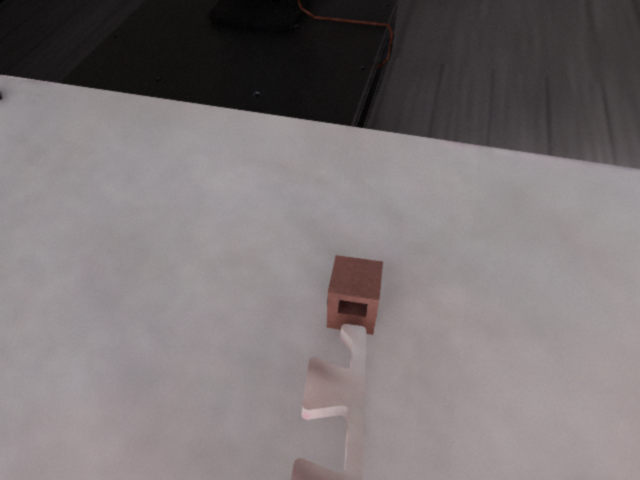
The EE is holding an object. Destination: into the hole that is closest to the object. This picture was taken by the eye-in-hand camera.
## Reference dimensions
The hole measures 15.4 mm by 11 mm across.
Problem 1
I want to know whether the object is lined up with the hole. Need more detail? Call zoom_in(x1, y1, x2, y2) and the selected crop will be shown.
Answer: zoom_in(290, 270, 440, 420)
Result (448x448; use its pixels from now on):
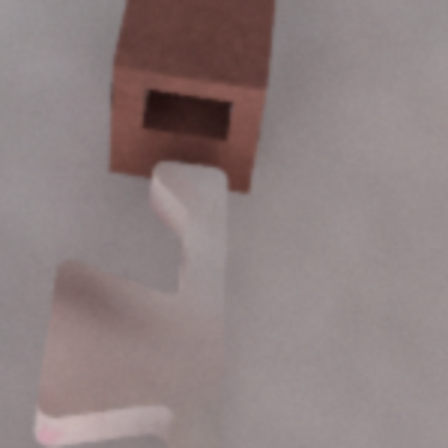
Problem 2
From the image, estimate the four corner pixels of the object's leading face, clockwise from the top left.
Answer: [155, 159], [226, 168], [219, 198], [150, 189]
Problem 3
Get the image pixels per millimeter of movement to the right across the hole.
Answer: 5.7
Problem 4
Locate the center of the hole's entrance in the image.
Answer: [186, 115]
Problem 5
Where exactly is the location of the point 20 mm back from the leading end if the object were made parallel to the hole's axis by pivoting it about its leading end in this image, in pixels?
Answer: [173, 279]
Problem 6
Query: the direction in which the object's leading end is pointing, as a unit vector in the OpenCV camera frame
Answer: [0.10, -0.63, 0.77]
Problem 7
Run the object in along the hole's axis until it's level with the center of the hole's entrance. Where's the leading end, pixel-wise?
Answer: [192, 149]
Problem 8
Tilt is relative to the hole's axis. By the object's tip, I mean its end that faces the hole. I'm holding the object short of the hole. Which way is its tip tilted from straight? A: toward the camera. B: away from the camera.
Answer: B
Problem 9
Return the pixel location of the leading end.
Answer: [187, 179]
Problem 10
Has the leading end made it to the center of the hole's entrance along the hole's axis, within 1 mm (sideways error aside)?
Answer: No
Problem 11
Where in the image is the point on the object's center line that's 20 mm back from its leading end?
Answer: [182, 276]
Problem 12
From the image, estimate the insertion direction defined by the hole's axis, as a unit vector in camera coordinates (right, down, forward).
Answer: [0.18, -0.67, 0.72]
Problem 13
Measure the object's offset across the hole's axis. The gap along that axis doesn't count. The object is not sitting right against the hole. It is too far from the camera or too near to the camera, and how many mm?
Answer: Too far from the camera, by 9.6 mm.
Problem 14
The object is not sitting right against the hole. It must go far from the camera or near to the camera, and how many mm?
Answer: Near to the camera, by 9.6 mm.
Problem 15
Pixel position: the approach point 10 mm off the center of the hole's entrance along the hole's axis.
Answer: [179, 161]
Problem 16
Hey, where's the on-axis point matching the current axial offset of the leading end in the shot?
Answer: [181, 144]
